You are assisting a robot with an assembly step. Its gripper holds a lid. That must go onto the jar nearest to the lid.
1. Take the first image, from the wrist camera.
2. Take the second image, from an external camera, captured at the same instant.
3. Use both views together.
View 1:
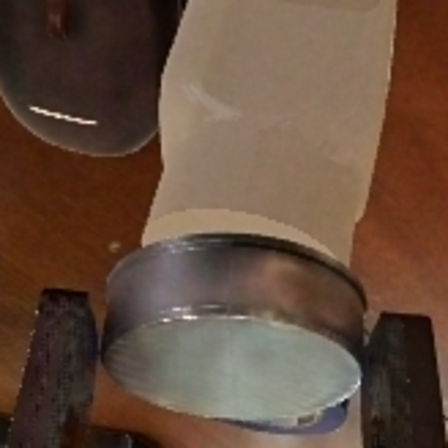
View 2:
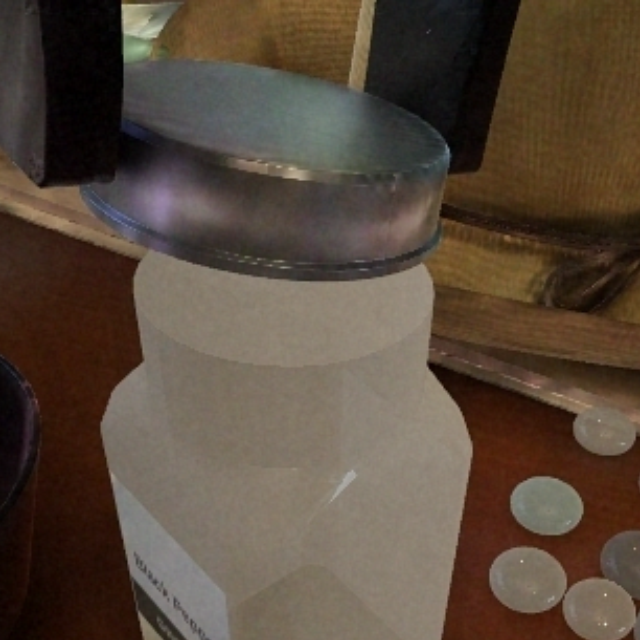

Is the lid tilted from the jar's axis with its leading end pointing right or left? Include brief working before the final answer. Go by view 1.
Leading end at (236, 300)
10 mm back along its center line: (232, 360)
If it were straight, that would be at (222, 359)
The difference has a component of 9.3 px right
At about 6.31 px/mm, that's 9.3 / 6.31 = 1.5 mm
Its tail end leans asin(1.5 / 10) = 9° that way, so its leading end points left
Final answer: Left
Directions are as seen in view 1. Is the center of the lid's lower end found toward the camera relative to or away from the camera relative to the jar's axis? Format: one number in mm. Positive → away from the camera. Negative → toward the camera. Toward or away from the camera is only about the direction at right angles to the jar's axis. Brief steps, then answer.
View 1: leading end at (236, 300), jar at (242, 267)
View 2: leading end at (271, 205), jar at (290, 279)
Let g be the gap along the axis, d the offset away from view 1's camera, and s the offset to the right in view 1
s ≈ 0.2 mm
In view 1 it looks 5.4 mm out along the axis: 0.9 g + 0.44 d = 5.4
In view 2 it looks 9.3 mm out along the axis: 0.86 g - 0.46 d + 0.24 s = 9.3
Solving: g = 8.3 mm, d = -4.6 mm
Final answer: -4.6
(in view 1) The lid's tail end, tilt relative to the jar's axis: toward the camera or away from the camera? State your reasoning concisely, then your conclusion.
If it were straight, the lid would be seen about 66° from end-on
It's seen about 64° from end-on
Its tail end leans 66 - 64 = 2° toward the camera, so its leading end points away from the camera
Final answer: Toward
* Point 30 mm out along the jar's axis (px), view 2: (281, 41)
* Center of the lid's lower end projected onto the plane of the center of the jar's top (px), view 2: (274, 262)
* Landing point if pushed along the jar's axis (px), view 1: (246, 256)
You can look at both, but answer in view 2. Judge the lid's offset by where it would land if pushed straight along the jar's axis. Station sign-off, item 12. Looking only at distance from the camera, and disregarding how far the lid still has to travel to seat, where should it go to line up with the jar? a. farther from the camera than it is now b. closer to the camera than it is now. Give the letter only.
b
